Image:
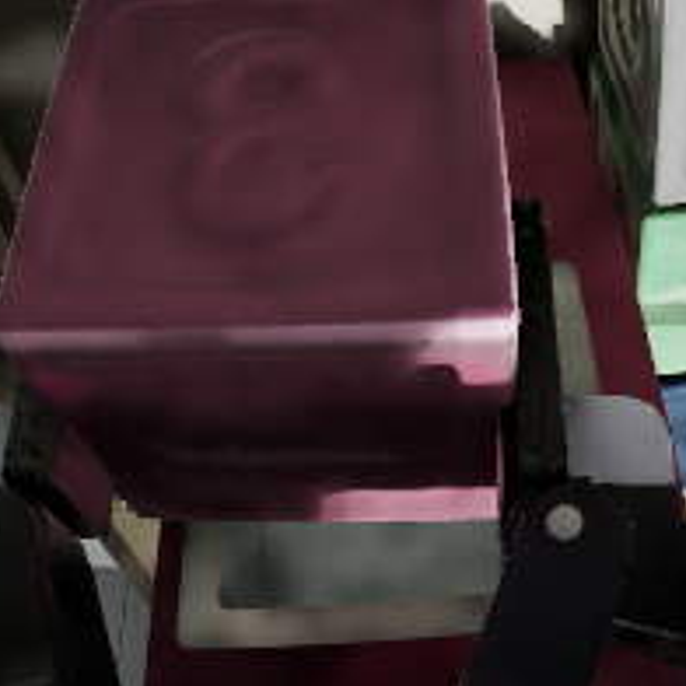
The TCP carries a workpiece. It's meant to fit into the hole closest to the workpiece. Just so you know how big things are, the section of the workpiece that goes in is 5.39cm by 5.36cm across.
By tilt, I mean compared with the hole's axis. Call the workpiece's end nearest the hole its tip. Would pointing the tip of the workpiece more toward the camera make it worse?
No
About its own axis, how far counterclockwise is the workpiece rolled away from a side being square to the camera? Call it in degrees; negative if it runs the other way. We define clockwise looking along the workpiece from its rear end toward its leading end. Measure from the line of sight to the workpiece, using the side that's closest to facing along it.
-15.6
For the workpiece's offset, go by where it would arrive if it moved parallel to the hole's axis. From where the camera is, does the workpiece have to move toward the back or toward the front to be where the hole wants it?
front
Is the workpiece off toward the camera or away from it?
away
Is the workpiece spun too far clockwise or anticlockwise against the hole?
clockwise
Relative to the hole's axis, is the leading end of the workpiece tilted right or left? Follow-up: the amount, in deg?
Left, 0.5°
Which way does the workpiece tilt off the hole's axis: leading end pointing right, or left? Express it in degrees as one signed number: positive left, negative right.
0.5
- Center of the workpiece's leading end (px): (323,360)
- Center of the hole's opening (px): (396,440)
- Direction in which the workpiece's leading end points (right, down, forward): [0.17, 0.59, 0.79]
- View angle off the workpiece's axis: 29.7°
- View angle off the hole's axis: 32.2°
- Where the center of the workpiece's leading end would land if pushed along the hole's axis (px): (339,417)
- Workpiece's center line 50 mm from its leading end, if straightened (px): (254,110)
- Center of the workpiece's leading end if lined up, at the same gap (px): (385,384)
